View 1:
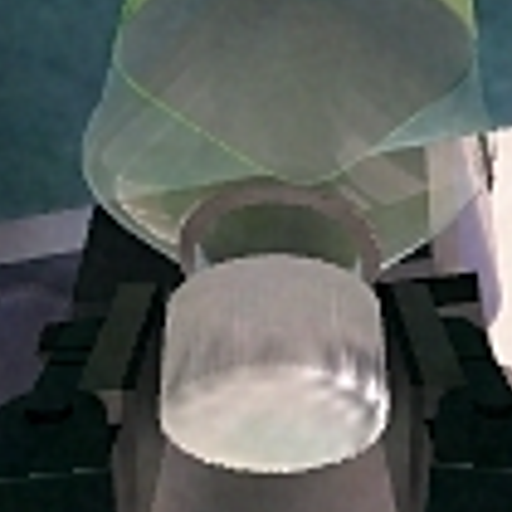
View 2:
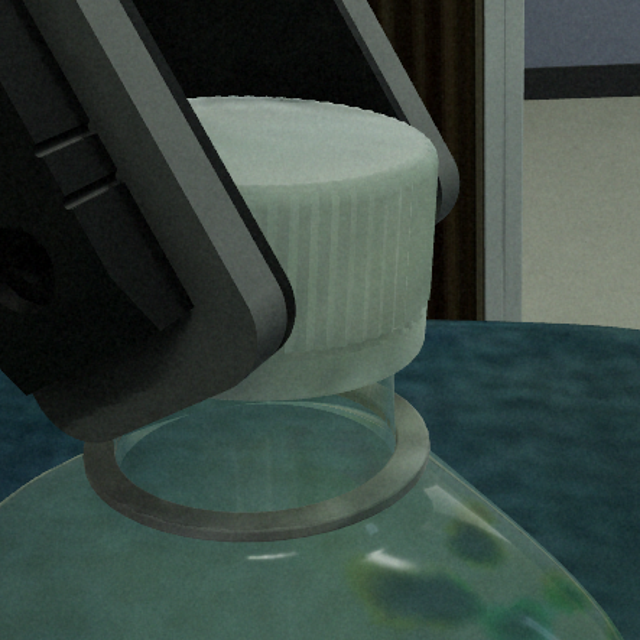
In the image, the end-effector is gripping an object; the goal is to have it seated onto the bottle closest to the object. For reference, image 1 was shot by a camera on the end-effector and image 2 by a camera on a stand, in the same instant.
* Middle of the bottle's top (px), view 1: [279, 260]
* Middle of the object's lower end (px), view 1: [274, 318]
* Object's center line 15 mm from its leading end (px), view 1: [274, 408]
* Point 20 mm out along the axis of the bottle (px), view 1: [271, 366]
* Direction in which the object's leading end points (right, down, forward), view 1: [-0.03, -0.77, 0.64]
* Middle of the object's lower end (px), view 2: [242, 323]
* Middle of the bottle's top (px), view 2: [252, 436]
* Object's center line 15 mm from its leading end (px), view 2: [247, 163]
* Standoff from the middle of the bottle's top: 12 mm
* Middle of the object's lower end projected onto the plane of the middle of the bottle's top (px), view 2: [250, 436]
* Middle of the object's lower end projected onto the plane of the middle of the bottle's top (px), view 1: [278, 259]
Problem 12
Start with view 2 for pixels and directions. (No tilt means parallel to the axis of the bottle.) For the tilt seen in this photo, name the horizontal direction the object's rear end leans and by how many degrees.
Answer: Right, 5°
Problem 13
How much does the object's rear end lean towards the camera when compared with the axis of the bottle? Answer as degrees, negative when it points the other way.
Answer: -1
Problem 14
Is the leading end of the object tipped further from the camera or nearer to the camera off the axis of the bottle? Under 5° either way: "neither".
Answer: neither
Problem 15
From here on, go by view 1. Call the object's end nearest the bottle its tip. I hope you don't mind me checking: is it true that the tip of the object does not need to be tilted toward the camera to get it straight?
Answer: Yes
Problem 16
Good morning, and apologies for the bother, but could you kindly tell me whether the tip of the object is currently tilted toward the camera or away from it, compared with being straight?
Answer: Toward
